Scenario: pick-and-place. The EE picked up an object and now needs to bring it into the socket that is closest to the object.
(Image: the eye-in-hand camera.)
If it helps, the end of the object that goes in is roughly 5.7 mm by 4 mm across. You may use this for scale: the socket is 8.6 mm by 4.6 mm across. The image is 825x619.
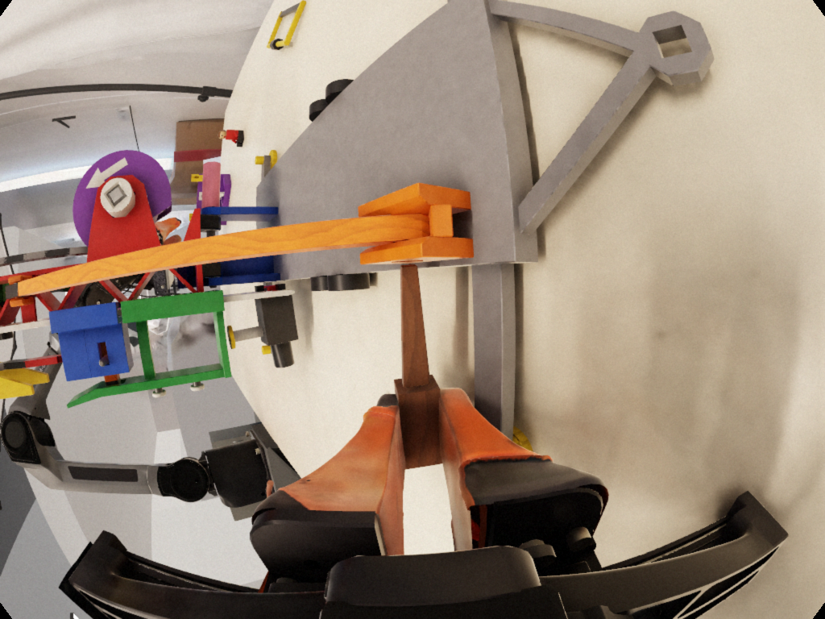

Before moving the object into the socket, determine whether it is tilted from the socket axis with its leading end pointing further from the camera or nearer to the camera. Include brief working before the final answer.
If it were straight, the object would be seen about 88° from end-on
It's seen about 97° from end-on
Its rear end leans 97 - 88 = 9° further from the camera, so its leading end points nearer to the camera
Final answer: nearer

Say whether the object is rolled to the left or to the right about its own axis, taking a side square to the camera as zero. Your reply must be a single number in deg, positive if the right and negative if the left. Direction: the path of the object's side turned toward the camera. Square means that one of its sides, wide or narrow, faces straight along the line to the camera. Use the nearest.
8

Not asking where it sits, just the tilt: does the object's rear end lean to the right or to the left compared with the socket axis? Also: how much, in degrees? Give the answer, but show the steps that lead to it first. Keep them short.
Leading end at (408, 265)
50 mm back along its center line: (417, 409)
If it were straight, that would be at (419, 419)
The difference has a component of 0.5 px to the left
At about 2.95 px/mm, that's 0.5 / 2.95 = 0.2 mm
Its rear end leans asin(0.2 / 50) = 0° that way
Final answer: 0°
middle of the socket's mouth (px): (407, 261)
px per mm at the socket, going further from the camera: 0.1
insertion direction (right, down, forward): [-0.07, -0.99, -0.09]
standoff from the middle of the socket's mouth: 1.5 mm
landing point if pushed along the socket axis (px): (408, 260)
